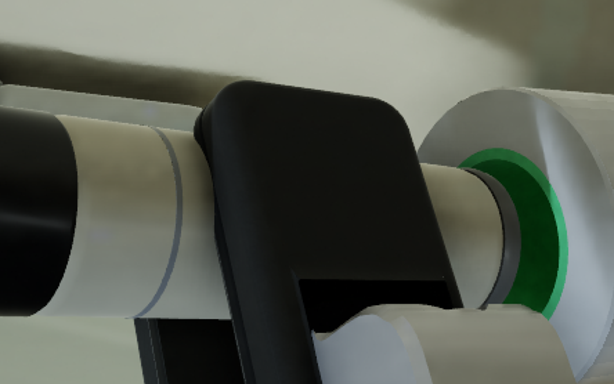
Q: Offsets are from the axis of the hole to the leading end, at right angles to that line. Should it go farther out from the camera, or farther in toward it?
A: Farther out from the camera, 2 mm.
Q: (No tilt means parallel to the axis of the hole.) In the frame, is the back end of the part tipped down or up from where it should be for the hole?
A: up
